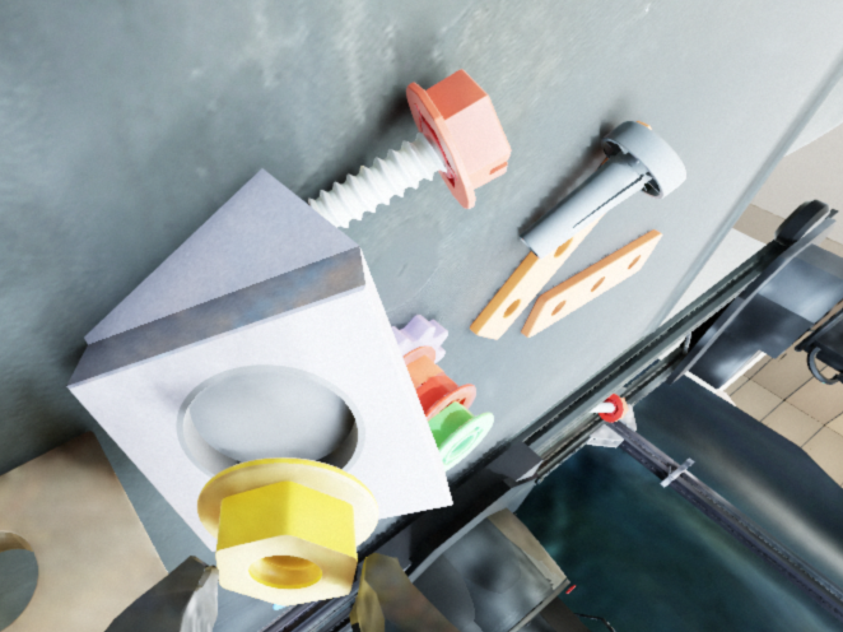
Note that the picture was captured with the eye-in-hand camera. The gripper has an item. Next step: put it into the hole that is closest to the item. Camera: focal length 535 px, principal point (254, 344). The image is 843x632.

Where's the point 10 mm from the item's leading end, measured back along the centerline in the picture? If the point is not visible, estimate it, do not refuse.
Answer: (285, 559)

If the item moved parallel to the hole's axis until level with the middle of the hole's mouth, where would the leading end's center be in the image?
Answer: (289, 425)

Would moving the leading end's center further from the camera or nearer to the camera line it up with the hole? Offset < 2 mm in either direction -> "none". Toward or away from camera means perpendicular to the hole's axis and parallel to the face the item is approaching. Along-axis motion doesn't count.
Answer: further

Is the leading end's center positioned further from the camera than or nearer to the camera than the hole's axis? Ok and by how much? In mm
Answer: 4 mm nearer

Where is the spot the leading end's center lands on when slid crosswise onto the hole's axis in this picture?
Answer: (263, 520)

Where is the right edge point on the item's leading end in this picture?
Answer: (376, 514)

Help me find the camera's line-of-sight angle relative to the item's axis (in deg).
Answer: 59

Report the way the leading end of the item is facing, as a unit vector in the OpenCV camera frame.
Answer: [0.07, -0.67, 0.74]

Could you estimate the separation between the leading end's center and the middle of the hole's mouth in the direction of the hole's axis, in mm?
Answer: 22

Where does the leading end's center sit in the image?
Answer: (286, 508)

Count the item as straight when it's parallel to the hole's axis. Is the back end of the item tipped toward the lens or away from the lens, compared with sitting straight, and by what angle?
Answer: Away from the lens, 4°

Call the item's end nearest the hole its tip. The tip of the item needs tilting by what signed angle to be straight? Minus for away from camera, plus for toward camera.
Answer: -4°

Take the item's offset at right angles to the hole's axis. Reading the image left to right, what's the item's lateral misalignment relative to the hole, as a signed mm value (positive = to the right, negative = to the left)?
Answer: +4 mm

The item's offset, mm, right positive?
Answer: 4 mm
